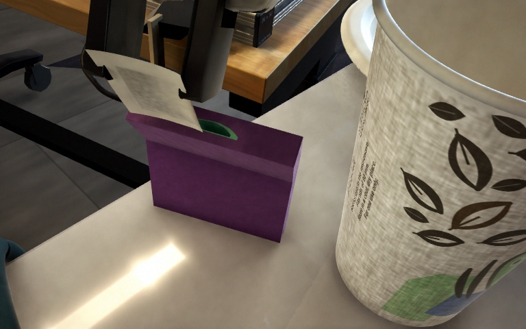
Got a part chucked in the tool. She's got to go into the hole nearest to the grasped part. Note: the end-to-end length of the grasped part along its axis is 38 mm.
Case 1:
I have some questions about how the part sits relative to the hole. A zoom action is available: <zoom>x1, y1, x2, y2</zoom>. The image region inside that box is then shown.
<zoom>80, 40, 280, 240</zoom>
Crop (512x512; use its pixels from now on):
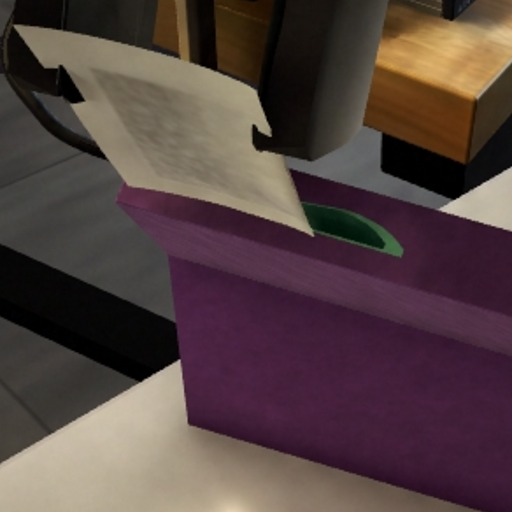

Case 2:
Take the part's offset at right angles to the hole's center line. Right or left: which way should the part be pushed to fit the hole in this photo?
It should be pushed to the right.

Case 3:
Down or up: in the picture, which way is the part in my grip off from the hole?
down

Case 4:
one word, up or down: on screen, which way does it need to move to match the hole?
up

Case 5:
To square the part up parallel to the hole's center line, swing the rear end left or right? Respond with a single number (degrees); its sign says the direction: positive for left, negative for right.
1

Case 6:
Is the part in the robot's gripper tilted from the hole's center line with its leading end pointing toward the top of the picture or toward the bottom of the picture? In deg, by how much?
Down, 5°

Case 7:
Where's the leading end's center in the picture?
[222, 208]

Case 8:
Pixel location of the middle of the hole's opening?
[289, 209]

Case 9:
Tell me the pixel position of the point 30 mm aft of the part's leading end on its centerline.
[157, 92]

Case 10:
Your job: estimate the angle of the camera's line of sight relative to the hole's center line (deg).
23°

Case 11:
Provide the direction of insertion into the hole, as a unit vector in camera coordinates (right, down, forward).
[0.05, 0.25, 0.97]

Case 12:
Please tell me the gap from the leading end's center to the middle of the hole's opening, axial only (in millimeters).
2.6 mm

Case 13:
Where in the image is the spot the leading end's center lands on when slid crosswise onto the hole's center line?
[285, 202]

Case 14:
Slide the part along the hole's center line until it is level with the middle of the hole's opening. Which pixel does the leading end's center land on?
[227, 215]
